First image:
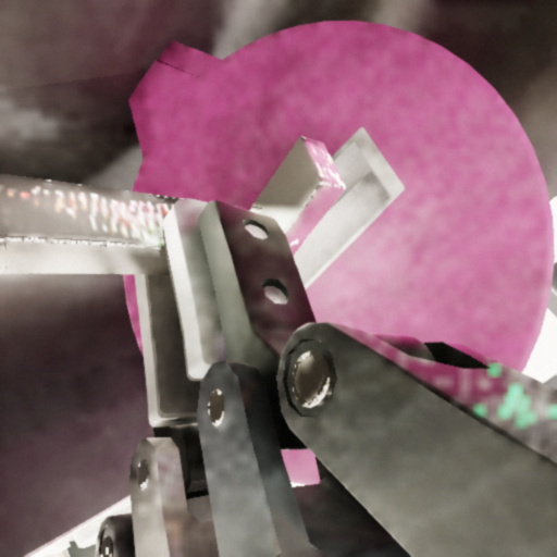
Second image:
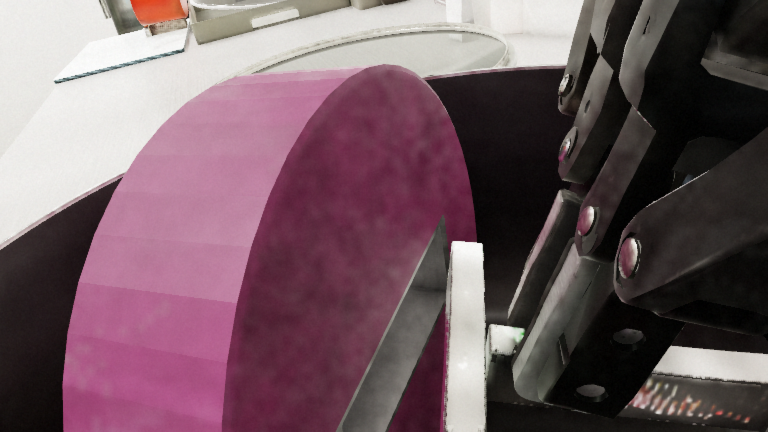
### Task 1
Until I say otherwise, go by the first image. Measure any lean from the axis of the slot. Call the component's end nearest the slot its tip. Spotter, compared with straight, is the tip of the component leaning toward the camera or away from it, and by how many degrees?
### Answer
Toward the camera, 21°
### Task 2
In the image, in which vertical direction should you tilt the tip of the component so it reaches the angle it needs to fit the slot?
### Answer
Down
